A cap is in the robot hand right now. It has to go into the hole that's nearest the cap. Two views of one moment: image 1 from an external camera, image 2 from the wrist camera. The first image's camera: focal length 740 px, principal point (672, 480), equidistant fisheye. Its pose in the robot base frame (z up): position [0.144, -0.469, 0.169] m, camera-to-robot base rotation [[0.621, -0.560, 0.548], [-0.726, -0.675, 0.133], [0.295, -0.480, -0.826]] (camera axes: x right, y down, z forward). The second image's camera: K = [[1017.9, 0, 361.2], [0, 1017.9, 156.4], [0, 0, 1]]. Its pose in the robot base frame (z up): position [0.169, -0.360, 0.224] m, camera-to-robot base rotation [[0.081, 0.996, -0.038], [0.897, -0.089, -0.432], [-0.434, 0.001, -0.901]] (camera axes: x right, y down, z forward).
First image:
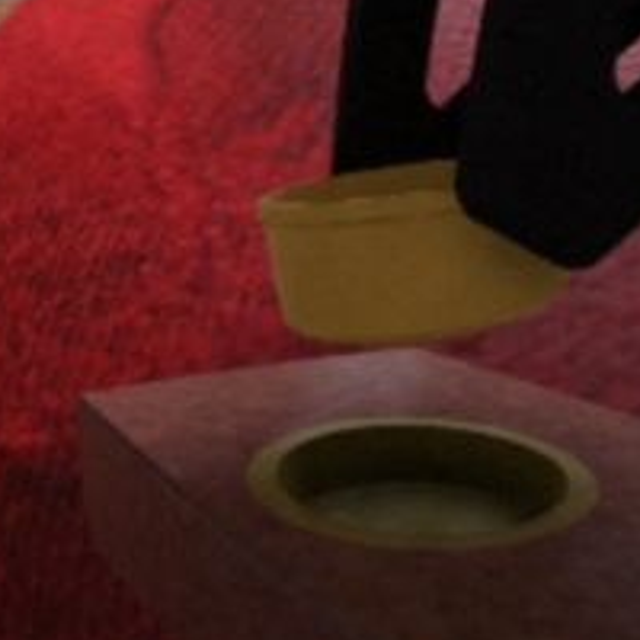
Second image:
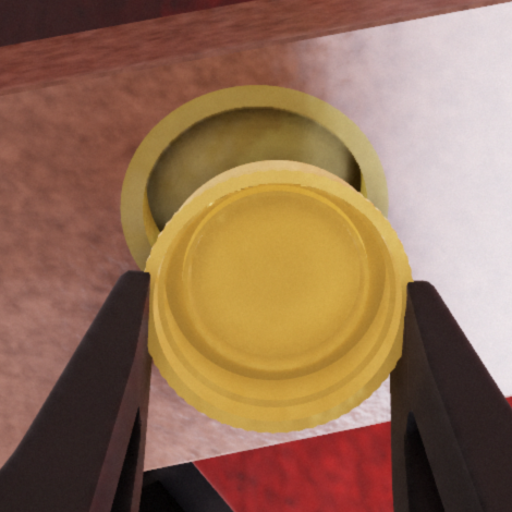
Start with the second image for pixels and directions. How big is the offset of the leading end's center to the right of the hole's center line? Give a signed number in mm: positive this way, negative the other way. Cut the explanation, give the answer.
2.0
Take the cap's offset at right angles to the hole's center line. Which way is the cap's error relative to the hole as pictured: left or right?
Right
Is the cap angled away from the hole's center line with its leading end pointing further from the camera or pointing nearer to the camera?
Further
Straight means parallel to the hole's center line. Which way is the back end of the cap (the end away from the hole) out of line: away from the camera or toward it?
Toward it
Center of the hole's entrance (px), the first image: (423, 469)
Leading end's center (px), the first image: (424, 299)
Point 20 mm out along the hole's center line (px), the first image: (437, 284)
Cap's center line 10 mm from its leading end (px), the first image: (416, 205)
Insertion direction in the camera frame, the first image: [-0.16, 0.93, 0.33]
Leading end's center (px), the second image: (276, 272)
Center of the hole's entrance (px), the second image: (256, 210)
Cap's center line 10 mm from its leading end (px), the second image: (278, 296)
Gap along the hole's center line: 18.1 mm
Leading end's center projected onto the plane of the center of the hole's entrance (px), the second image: (270, 209)
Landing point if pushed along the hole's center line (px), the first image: (413, 463)
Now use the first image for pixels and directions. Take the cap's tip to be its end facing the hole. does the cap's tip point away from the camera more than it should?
yes
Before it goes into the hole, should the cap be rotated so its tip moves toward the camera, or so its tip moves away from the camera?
It should be rotated so its tip moves toward the camera.
